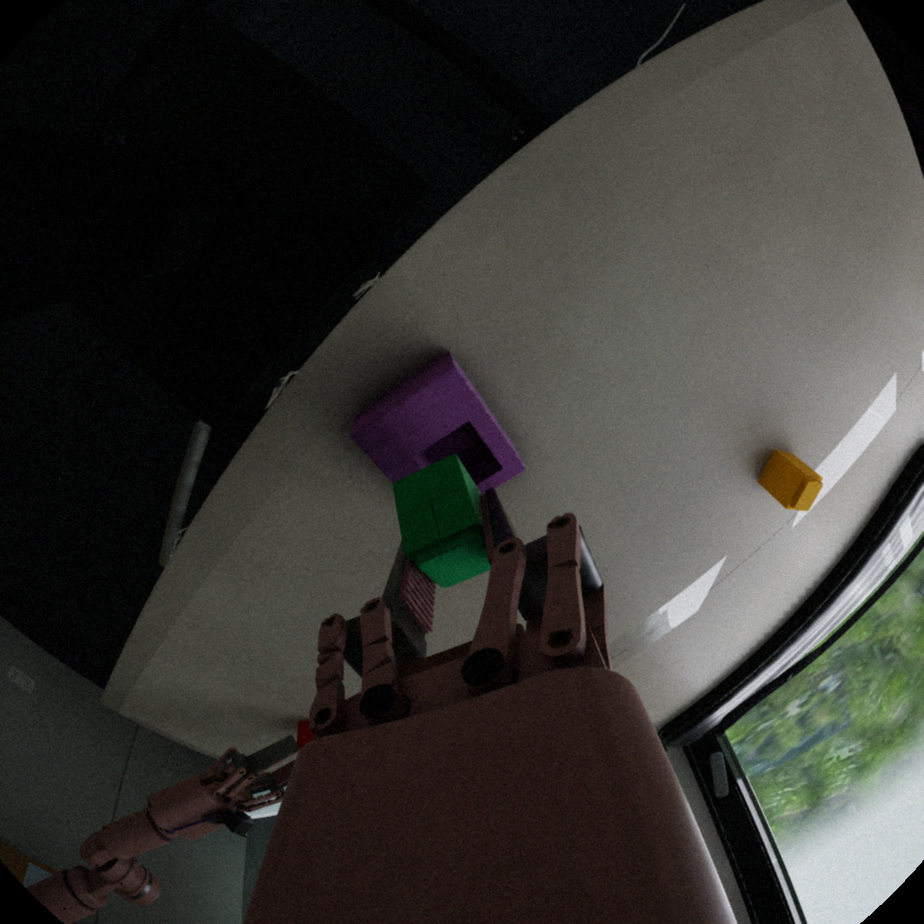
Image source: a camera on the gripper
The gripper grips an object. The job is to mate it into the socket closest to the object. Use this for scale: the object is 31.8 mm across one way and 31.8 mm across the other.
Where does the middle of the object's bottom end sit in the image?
(437, 488)

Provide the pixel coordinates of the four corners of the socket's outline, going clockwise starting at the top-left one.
(412, 457), (469, 420), (503, 468), (449, 501)

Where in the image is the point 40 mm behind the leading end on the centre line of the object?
(457, 559)

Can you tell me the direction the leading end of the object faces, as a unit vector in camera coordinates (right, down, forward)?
[-0.24, -0.69, 0.69]

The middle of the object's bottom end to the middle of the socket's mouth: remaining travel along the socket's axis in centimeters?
2.0 cm

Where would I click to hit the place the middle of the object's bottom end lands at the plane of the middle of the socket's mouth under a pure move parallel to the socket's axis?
(435, 466)

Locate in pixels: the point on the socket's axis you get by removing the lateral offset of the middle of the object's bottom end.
(463, 484)

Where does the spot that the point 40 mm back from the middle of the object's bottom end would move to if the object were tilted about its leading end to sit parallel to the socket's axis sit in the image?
(445, 545)

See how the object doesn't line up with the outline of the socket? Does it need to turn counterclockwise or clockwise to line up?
counterclockwise

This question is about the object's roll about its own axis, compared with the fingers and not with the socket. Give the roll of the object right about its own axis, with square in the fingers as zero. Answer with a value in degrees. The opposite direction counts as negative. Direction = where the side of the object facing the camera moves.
1

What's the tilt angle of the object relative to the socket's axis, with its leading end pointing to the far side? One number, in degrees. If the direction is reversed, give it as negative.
-15

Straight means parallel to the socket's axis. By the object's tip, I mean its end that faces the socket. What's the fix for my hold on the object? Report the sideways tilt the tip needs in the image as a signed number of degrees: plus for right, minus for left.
5°

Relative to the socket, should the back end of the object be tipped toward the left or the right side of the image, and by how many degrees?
Toward the left side, 5 degrees

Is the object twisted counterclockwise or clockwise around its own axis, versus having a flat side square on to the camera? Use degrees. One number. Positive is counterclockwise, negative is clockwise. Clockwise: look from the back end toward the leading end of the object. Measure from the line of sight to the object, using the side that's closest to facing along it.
15

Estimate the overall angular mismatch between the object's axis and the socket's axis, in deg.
16°
